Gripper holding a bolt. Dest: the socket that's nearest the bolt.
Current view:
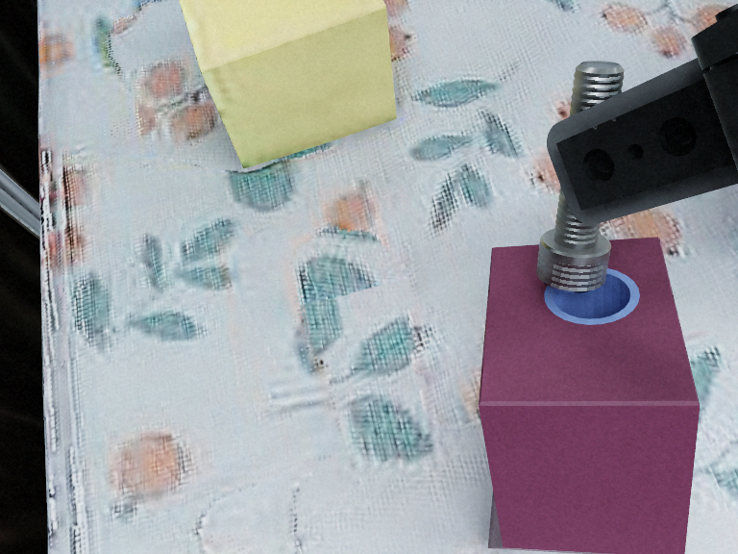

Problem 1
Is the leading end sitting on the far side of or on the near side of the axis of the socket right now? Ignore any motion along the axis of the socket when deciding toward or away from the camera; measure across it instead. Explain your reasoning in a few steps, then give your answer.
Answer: Leading end at (570, 278), socket at (590, 294)
Gap along the axis ≈ 3.5 mm
Pushed straight in, it lands at (570, 289)
Its miss has a component of 5.3 px to the far side
Scale that way ≈ 2.66 px/mm
Offset = 5.3 / 2.66 = 2.0 mm
Answer: far side
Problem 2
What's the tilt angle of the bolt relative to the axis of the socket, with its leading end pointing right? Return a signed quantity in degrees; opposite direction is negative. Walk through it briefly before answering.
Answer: Leading end at (570, 278)
30 mm back along its center line: (587, 156)
If it were straight, that would be at (564, 167)
The difference has a component of 23.3 px right
At about 4.89 px/mm, that's 23.3 / 4.89 = 4.8 mm
Its rear end leans asin(4.8 / 30) = 9° that way, so its leading end points left
Answer: -9
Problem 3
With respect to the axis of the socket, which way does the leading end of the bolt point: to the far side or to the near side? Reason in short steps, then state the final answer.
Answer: If it were straight, the bolt would be seen about 52° from end-on
It's seen about 62° from end-on
Its rear end leans 62 - 52 = 10° to the far side, so its leading end points to the near side
Answer: near side
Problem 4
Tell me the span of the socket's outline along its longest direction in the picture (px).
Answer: 78 px
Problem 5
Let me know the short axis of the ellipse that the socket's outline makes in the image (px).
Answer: 47 px
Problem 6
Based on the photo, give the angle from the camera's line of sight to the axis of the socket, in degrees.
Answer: 51 deg
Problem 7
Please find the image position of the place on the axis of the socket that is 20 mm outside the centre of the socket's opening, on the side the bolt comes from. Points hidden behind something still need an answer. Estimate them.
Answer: (588, 223)
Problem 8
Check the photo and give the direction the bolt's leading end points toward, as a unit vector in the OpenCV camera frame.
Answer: [0.02, 0.88, 0.48]
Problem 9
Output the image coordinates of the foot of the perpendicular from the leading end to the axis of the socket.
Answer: (590, 282)
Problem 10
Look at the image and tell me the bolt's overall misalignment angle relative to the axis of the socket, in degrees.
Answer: 14 deg
